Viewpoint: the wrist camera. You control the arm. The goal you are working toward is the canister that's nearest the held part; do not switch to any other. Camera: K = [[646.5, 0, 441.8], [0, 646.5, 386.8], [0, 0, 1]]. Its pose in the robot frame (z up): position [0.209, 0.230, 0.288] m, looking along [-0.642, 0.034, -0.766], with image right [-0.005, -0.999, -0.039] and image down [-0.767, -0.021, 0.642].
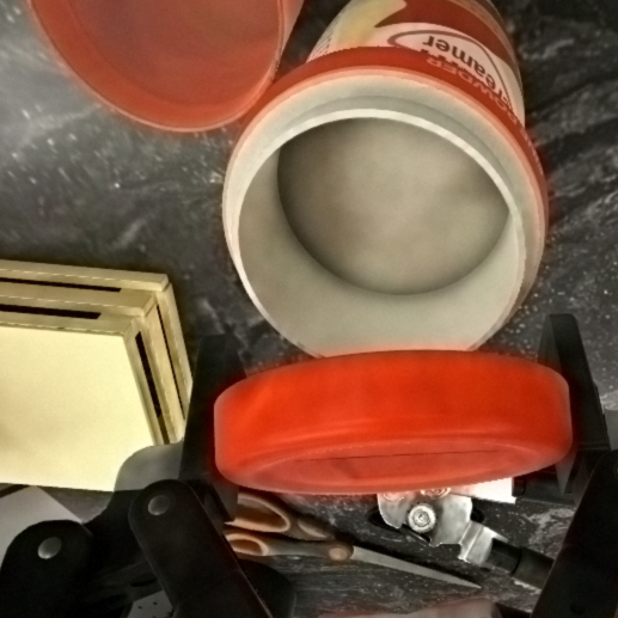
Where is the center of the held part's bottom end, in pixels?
(395, 406)
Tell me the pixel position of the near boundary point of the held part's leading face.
(444, 348)
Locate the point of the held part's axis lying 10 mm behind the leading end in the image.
(398, 452)
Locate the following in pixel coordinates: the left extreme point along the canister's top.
(229, 232)
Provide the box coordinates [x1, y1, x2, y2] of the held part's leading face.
[213, 348, 568, 442]
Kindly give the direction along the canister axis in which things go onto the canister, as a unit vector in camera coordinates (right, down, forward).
[0.04, -0.64, 0.77]
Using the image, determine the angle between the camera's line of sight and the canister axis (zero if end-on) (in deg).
30
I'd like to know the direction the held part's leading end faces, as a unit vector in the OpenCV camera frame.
[-0.07, -0.96, 0.27]
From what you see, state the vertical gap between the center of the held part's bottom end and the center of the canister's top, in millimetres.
21.7
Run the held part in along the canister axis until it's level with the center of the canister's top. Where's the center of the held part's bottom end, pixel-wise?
(404, 347)
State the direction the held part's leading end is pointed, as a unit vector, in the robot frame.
[0.56, 0.10, -0.82]
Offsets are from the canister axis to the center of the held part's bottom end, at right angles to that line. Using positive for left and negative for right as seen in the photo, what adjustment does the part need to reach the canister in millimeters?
+9.2 mm
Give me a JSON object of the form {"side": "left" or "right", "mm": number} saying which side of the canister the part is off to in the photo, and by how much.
{"side": "right", "mm": 9.2}
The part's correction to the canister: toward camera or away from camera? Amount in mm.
Toward camera, 21.7 mm.
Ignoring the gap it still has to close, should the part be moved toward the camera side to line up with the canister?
Yes
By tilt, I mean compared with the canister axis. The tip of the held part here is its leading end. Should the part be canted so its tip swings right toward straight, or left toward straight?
Right
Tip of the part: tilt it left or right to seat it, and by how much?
Right by 12°
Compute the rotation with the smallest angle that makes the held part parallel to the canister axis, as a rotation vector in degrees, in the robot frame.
[-6, 34, 0]
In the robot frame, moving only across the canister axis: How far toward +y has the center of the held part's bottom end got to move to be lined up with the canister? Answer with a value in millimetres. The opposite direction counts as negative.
4.6
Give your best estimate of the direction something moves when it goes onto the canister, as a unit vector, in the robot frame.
[0.00, 0.00, -1.00]
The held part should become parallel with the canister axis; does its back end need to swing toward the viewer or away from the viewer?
Toward
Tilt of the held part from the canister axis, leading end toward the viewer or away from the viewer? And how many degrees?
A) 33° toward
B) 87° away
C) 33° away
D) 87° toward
A
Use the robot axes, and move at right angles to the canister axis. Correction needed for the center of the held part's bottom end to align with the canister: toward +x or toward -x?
+x
